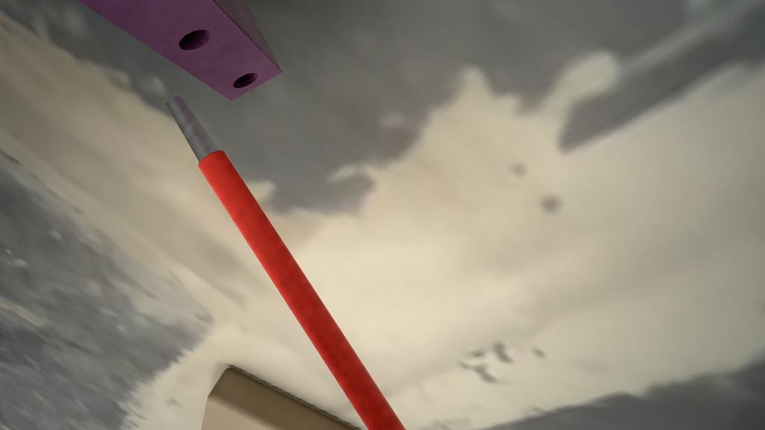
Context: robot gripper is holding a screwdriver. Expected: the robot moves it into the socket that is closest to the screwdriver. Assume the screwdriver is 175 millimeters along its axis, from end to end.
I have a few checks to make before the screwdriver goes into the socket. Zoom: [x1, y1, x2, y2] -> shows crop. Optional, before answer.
[10, 0, 280, 270]
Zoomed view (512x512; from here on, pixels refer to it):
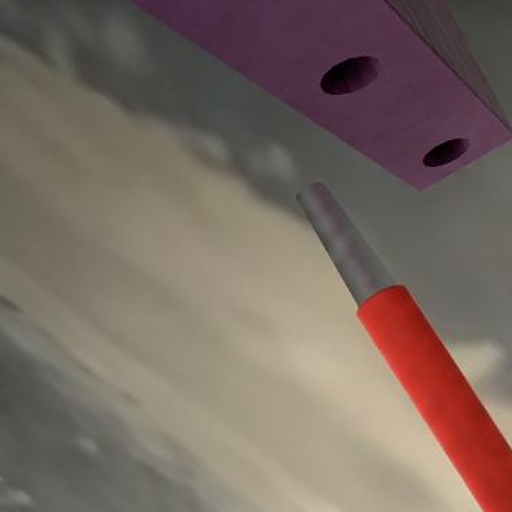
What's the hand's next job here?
Swing the screwdriver's tail end 6° left, pivoting on its leading end. Shift the screwdriver 9.5 mm right and 3.9 mm away from the camera. Then slide it straight in.
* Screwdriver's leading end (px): [310, 191]
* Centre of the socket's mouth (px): [351, 75]
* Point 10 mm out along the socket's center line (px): [390, 152]
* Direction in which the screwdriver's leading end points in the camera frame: [-0.56, -0.83, 0.09]
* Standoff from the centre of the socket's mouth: 12.1 mm
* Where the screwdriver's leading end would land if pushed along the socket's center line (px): [260, 93]
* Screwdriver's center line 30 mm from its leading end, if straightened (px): [436, 441]
